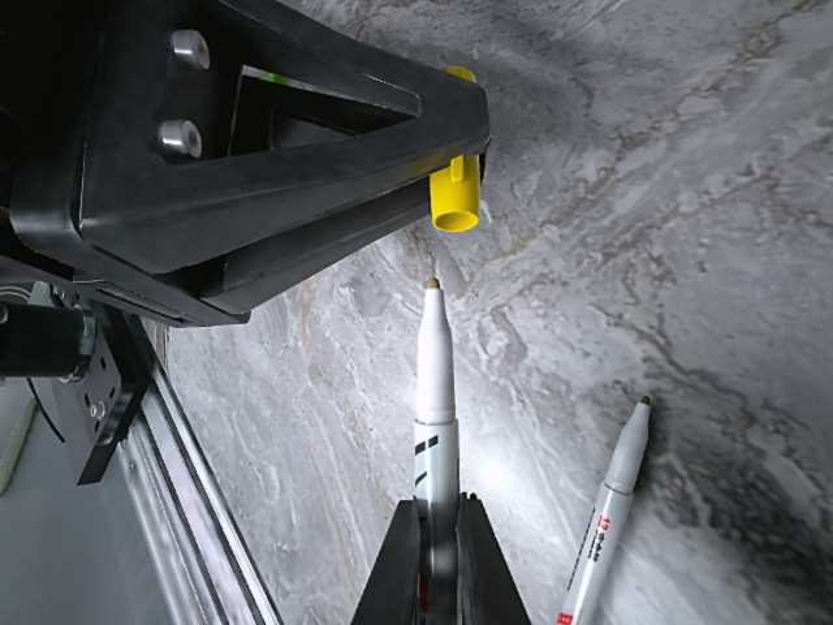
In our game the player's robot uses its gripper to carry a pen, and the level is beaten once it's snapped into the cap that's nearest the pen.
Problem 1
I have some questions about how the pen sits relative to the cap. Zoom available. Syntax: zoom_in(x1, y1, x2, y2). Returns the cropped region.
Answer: zoom_in(280, 140, 510, 370)
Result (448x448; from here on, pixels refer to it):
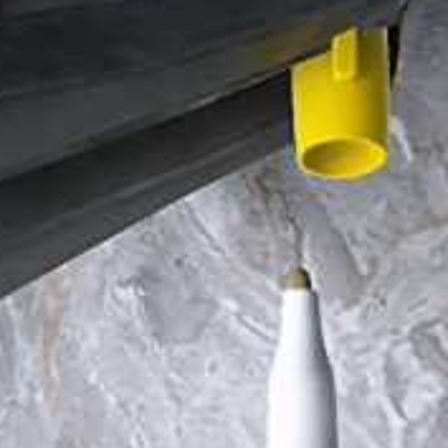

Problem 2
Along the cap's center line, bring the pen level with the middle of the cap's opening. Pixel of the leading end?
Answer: (299, 159)

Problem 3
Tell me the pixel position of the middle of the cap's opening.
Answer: (342, 159)

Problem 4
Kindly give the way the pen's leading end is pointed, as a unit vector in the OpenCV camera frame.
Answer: [-0.01, -1.00, 0.03]

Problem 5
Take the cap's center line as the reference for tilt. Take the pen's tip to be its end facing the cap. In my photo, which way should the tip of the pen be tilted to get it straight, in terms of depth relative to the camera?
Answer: Away from the camera

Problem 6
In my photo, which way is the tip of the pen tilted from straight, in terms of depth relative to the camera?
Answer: Toward the camera

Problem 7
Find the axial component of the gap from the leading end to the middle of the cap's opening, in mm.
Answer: 13.7 mm

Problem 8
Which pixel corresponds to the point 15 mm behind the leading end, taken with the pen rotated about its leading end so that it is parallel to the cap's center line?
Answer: (301, 393)

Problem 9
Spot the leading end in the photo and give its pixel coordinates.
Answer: (300, 267)
